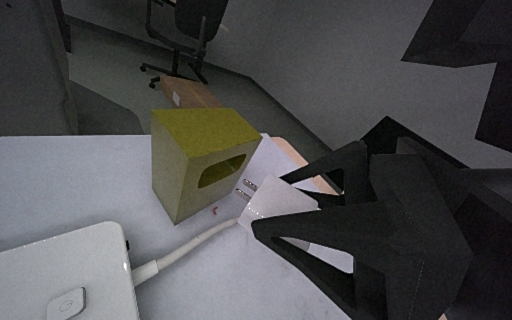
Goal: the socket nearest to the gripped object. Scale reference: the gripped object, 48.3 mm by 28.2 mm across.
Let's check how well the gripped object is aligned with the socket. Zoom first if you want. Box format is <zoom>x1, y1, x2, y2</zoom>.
<zoom>180, 130, 310, 260</zoom>
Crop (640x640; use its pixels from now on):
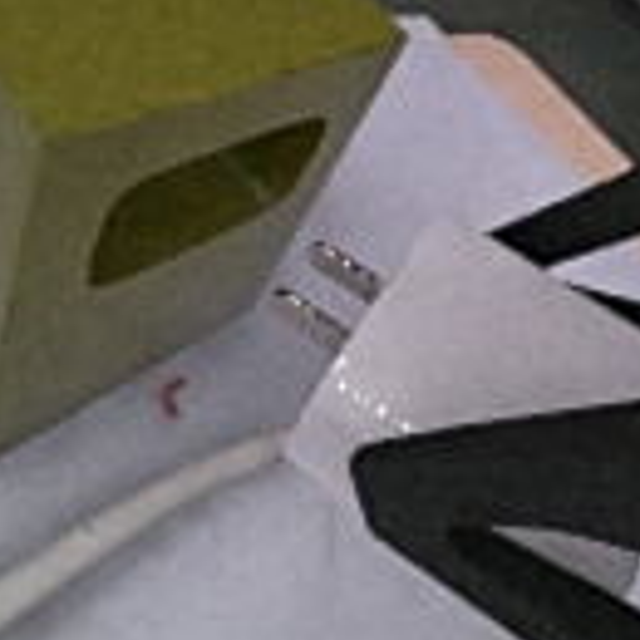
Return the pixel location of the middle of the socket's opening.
(217, 197)
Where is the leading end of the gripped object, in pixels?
(290, 271)
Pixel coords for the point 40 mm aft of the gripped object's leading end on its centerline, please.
(488, 400)
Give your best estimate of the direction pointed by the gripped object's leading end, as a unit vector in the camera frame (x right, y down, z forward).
[-0.84, -0.51, 0.16]
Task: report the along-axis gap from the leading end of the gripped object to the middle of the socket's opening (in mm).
21.2 mm
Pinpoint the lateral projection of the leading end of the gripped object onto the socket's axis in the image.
(287, 280)
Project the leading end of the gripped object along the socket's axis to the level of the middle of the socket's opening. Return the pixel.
(218, 186)
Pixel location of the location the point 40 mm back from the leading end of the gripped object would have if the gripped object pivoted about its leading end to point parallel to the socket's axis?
(448, 456)
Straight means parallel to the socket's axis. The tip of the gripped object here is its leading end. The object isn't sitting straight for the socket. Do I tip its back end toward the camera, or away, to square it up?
Toward
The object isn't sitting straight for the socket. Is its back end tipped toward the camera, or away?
Away
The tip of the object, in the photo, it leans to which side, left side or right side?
left
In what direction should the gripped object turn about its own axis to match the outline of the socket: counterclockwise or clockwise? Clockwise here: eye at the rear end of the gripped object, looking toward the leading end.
clockwise
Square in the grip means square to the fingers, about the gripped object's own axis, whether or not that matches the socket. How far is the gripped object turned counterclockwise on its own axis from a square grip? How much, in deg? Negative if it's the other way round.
8
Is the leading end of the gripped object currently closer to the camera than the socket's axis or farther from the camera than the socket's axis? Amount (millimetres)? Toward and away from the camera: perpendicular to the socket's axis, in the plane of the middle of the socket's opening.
Hard to tell from this view: probably between 10.0 mm closer and 0.0 mm. A closer look or another angle would help.
